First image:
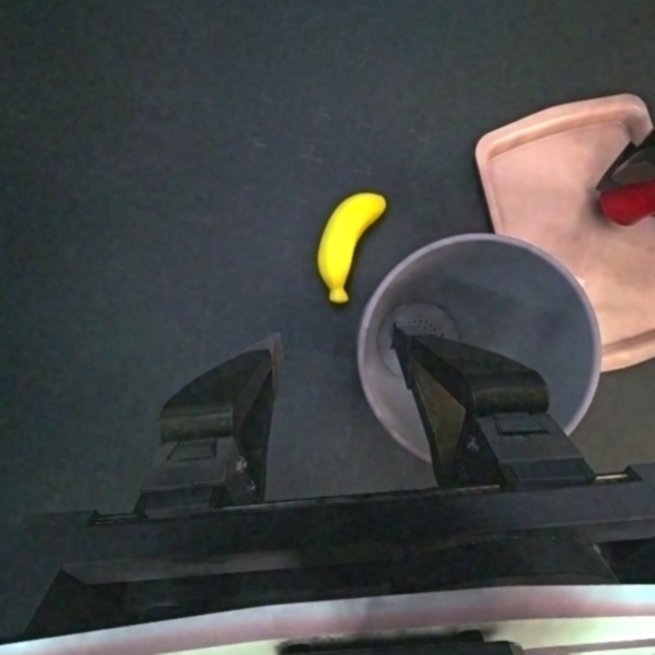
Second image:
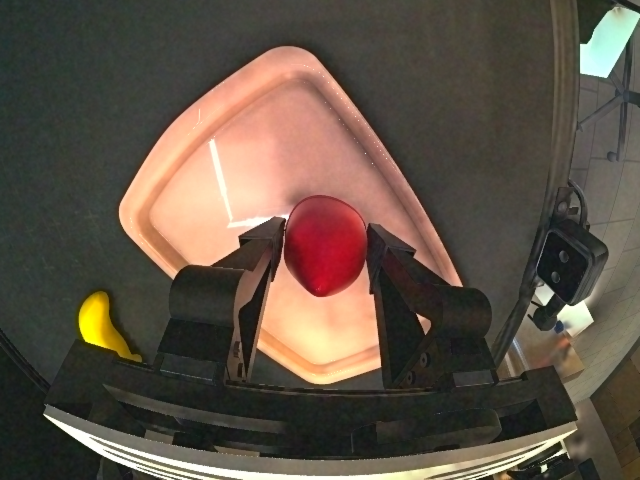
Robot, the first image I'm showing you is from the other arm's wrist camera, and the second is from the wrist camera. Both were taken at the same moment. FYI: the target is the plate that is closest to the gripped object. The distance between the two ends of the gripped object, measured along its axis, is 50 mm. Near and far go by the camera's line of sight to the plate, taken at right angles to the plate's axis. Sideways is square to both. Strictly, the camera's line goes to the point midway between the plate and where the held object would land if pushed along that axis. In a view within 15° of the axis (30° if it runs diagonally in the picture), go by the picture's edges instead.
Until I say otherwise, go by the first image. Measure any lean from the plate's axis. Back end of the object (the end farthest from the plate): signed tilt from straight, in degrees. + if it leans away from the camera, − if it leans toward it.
5°
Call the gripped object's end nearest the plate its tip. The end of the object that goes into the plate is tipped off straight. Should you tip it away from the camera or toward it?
away
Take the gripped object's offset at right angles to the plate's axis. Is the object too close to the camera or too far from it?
Too far
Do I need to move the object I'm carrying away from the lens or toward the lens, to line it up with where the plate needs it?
I need to move it toward the lens.
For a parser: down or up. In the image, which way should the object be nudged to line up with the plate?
down
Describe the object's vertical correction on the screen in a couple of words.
Move it down
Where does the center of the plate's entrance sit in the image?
(593, 235)
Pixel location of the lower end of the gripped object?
(621, 201)
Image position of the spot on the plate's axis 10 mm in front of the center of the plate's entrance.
(604, 231)
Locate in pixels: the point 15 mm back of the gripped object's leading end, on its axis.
(642, 190)
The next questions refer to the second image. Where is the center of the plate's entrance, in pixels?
(311, 273)
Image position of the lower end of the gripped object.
(323, 234)
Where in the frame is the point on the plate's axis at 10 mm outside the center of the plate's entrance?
(310, 284)
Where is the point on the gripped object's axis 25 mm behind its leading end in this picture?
(325, 257)
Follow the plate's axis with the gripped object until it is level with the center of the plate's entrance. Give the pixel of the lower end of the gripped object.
(323, 228)
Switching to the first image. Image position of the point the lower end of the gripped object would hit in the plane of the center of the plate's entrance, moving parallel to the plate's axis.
(614, 204)
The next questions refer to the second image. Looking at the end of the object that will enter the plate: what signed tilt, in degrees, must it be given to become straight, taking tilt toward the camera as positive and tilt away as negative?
7°
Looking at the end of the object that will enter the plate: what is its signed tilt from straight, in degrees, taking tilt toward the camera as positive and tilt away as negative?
-7°
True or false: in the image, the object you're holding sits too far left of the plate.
False
